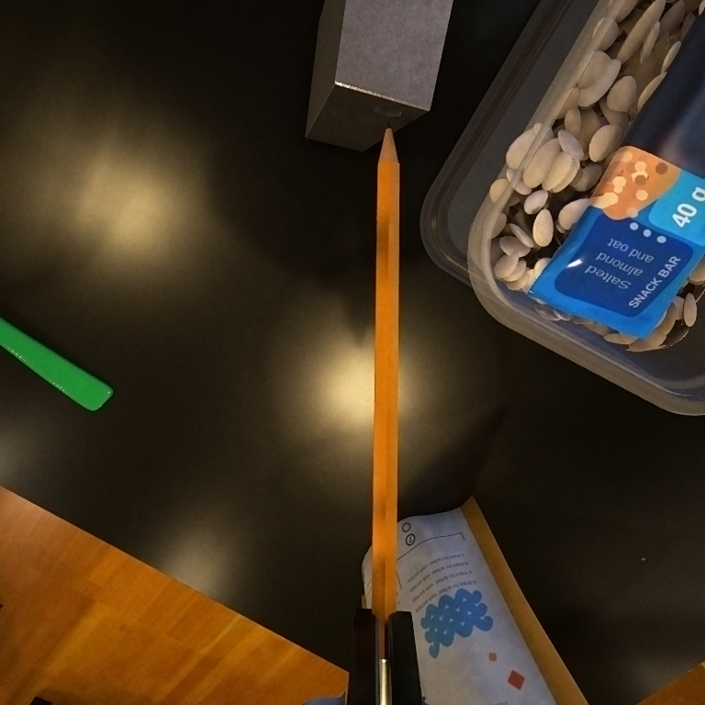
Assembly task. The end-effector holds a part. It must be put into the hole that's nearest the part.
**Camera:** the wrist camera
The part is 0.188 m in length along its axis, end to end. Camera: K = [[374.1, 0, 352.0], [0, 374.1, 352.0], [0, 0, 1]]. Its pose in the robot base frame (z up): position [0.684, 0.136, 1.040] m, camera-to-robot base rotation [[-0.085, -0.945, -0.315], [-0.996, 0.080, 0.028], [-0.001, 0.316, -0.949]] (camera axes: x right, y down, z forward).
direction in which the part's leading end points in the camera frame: [0.02, -0.99, 0.10]

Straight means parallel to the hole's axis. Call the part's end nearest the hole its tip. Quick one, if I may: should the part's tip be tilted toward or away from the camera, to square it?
Toward

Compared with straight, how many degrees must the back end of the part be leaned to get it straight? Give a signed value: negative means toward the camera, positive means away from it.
+24°

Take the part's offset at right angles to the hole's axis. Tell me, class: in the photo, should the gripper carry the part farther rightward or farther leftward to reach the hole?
It should carry it farther leftward.
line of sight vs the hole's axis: 75°

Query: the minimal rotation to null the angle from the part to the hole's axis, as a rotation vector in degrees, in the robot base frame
[-6, -24, -8]

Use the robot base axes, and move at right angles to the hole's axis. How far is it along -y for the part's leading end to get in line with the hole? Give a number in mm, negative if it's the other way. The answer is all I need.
-1
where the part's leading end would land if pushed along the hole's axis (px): [390, 112]

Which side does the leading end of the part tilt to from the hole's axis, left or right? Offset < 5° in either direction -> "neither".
left

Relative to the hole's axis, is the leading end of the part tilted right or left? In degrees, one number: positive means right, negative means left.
-9
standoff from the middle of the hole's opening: 3 mm
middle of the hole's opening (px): [387, 111]
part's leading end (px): [388, 121]
